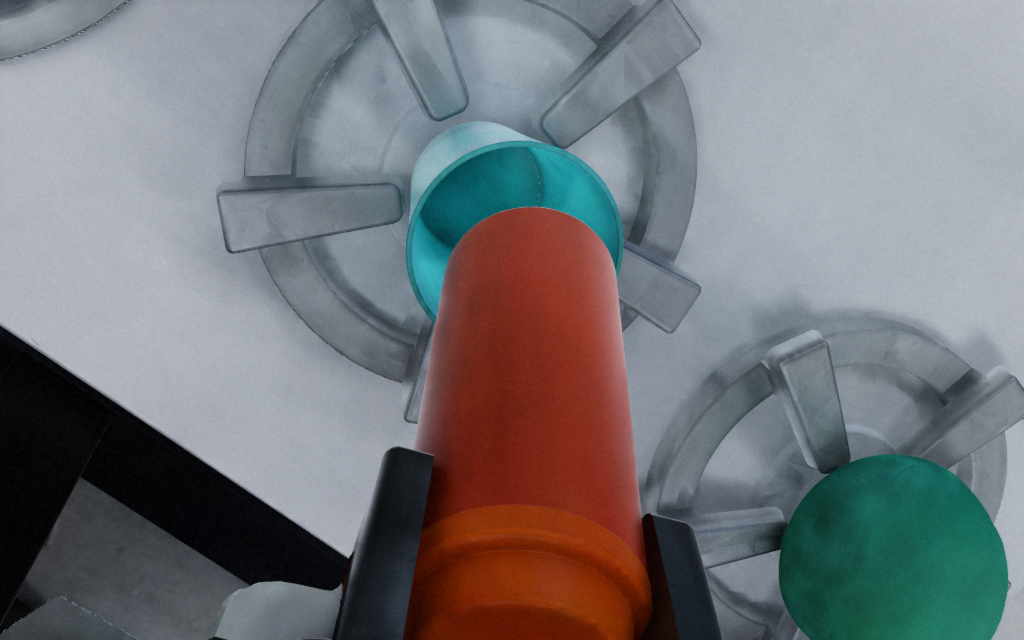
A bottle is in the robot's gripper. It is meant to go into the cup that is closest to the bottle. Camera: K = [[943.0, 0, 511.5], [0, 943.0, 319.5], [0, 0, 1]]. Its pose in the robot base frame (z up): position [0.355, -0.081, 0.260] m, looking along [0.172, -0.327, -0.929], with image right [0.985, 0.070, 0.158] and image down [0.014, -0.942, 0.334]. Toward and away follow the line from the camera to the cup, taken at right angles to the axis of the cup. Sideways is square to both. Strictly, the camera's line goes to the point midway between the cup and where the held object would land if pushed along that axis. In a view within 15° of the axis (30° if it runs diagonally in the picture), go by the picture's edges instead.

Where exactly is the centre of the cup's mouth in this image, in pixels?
[516, 251]

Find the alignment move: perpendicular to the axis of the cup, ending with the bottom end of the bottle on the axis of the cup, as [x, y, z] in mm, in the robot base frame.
[-0.2, 2.1, 0.0]

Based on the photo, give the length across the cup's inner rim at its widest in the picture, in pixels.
209

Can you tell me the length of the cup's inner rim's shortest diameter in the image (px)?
198

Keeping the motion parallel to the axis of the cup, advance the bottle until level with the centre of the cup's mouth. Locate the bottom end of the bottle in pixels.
[516, 261]

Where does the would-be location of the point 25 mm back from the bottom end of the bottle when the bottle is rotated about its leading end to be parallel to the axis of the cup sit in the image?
[554, 324]

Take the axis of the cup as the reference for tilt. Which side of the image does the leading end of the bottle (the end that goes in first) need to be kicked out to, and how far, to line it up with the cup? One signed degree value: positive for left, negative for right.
13°

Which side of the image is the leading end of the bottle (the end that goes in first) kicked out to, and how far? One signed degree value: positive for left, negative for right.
-13°

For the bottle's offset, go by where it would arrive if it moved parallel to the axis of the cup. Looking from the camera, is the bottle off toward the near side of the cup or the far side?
Far side

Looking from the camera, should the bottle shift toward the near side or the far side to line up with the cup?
Near side

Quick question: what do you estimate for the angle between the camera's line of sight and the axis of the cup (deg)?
18

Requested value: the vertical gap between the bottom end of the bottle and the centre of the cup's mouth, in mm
16.2

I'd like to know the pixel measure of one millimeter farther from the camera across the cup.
4.3

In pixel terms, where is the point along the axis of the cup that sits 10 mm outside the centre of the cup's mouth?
[524, 264]

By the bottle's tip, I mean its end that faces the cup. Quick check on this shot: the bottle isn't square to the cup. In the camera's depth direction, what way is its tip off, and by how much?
Toward the camera, 5°

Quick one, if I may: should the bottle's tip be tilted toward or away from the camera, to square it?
Away

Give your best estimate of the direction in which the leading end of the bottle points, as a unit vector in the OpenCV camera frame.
[-0.01, -0.51, 0.86]

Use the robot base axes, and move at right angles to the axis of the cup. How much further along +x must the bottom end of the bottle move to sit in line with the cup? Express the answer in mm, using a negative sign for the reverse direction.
-0.2

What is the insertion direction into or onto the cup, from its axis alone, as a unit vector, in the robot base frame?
[0.00, 0.00, -1.00]

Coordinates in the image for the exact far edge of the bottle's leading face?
[569, 346]

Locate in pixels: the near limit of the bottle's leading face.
[486, 214]

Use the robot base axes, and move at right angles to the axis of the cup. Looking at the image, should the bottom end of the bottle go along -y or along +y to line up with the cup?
+y

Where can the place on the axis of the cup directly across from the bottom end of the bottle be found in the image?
[529, 272]

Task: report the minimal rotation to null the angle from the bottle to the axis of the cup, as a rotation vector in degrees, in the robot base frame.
[-11, 8, 0]

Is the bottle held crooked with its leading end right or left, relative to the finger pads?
Left

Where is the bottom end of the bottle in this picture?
[529, 283]
